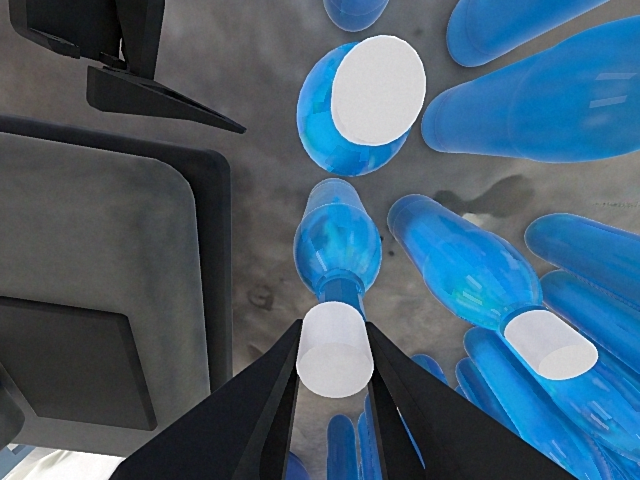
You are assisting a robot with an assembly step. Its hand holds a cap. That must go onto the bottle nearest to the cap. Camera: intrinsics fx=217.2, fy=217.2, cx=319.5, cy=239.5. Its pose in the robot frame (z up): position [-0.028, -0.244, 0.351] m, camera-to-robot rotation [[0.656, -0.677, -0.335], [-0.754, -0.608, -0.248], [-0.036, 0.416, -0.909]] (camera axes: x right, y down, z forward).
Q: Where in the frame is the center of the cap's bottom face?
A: (333, 328)
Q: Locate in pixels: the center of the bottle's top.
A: (342, 321)
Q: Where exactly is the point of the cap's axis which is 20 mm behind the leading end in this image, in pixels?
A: (334, 362)
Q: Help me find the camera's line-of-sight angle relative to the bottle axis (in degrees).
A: 45°
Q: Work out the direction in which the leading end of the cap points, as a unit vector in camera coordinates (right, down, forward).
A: [0.04, -0.32, 0.95]
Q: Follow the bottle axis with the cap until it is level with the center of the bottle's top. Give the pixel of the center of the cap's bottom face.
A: (333, 316)
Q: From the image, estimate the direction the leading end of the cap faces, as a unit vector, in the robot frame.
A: [-0.08, -0.07, -0.99]
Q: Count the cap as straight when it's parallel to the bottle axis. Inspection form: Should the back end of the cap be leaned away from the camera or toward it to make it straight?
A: The back end should be leaned 6° away from the camera.
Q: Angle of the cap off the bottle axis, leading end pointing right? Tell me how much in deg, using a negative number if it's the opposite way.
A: 0
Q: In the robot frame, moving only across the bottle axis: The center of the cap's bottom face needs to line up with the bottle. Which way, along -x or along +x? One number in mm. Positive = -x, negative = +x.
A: -1
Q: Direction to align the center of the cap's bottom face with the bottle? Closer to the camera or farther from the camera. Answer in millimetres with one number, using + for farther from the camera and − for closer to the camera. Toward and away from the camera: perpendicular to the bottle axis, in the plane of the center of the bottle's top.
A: 3
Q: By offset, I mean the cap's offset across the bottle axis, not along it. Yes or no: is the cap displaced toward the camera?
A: Yes
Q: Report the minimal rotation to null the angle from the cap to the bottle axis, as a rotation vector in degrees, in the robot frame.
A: [4, -5, 0]
